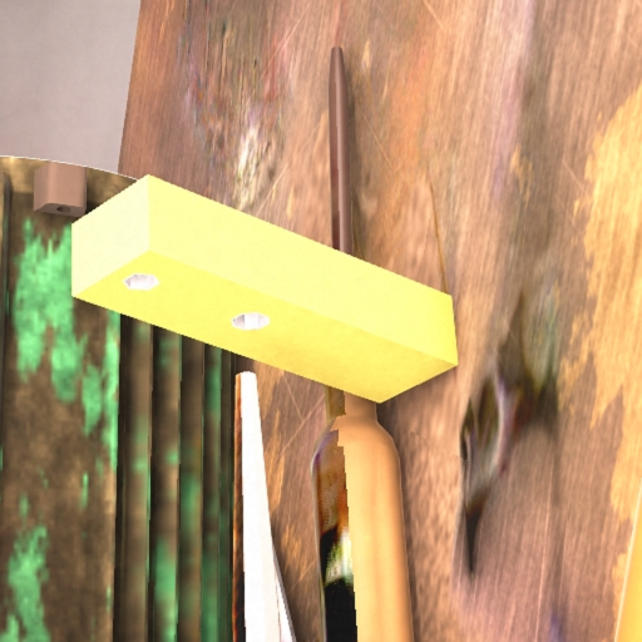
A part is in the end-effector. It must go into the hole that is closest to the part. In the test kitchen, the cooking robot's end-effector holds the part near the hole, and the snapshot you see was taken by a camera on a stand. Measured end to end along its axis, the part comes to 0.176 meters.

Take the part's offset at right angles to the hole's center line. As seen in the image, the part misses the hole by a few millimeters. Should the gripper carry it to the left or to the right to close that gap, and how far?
To the right, 1.8 mm
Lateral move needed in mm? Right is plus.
1.8 mm
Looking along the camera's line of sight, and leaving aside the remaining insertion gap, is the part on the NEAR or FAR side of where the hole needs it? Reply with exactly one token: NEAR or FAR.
NEAR
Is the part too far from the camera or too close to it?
Too close to the camera, by 2.3 mm.
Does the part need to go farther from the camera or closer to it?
Farther from the camera, by 2.3 mm.
